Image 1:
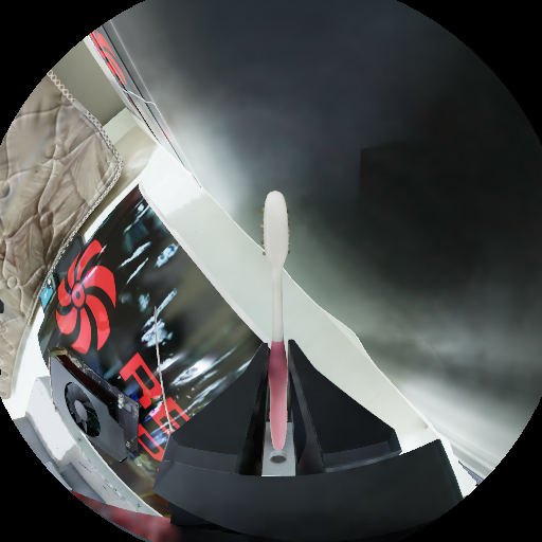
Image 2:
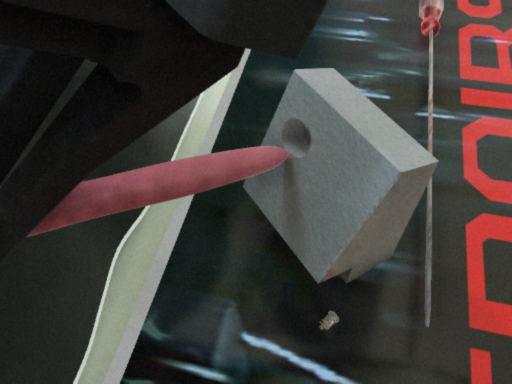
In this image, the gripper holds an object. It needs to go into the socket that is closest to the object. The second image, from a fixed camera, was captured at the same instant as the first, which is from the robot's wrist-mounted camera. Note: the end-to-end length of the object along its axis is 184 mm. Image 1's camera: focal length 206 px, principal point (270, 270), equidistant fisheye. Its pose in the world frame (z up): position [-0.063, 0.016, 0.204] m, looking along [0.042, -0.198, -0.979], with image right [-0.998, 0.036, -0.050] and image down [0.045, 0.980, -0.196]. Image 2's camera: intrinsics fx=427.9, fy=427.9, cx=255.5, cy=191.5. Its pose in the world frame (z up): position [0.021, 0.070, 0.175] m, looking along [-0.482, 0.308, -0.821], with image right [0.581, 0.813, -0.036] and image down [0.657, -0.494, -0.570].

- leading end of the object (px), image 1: (278, 449)
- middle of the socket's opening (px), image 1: (278, 456)
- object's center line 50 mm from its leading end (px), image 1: (278, 414)
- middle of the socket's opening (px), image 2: (295, 137)
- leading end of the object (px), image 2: (285, 153)
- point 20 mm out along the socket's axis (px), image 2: (252, 144)
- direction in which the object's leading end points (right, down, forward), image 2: [0.79, -0.23, 0.57]
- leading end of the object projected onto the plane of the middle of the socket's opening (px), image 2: (288, 152)
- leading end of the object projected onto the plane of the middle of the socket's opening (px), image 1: (278, 449)

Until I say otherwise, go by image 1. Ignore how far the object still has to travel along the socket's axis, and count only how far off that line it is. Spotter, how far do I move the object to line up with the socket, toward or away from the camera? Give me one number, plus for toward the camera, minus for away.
+7.0 mm

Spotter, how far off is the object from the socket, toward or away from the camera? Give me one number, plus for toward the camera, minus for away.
-7.0 mm

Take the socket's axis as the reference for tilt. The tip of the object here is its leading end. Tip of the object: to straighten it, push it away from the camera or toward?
Away

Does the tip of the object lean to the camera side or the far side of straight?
It leans to the camera side, by 3°.

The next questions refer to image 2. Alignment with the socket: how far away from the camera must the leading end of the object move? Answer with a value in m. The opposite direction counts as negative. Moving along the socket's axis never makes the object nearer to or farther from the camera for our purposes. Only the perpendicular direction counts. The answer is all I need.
-0.0051

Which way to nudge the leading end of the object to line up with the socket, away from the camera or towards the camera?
towards
